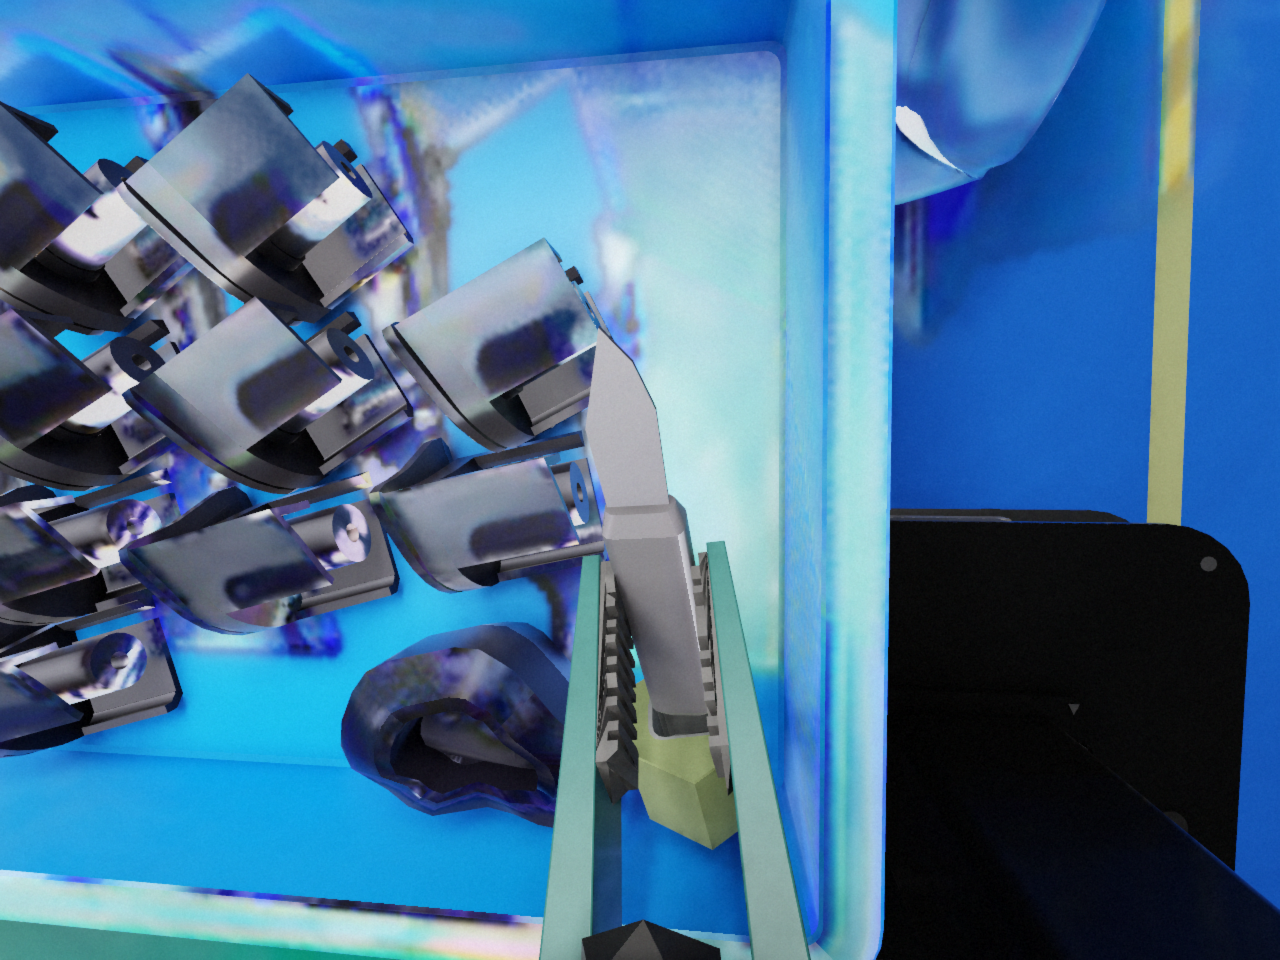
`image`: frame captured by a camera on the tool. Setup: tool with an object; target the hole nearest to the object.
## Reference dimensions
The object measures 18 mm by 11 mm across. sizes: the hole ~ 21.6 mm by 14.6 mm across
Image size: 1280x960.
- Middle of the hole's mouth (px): (689, 711)
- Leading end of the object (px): (685, 702)
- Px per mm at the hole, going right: 3.5
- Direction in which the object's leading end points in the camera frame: [0.17, 0.77, 0.62]
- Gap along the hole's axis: 4 mm
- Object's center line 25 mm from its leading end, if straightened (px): (671, 643)
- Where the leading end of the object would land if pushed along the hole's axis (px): (688, 710)
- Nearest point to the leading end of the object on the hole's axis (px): (687, 702)
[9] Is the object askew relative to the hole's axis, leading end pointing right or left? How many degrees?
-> 1° left
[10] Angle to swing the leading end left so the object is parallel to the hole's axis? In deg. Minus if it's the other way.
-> -1
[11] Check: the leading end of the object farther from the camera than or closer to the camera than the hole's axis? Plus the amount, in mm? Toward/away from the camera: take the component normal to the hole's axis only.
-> 0 mm
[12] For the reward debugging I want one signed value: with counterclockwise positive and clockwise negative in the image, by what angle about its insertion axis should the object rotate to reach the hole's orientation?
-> 7°
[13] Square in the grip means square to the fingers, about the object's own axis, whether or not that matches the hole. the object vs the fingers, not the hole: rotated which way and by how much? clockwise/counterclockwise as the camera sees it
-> clockwise, 6°
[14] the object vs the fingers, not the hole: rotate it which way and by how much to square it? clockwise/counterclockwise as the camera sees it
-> counterclockwise, 6°
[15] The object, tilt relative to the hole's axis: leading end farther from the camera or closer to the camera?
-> Farther
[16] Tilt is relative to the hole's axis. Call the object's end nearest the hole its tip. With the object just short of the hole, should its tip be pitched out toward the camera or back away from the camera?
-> Out toward the camera
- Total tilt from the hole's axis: 5°
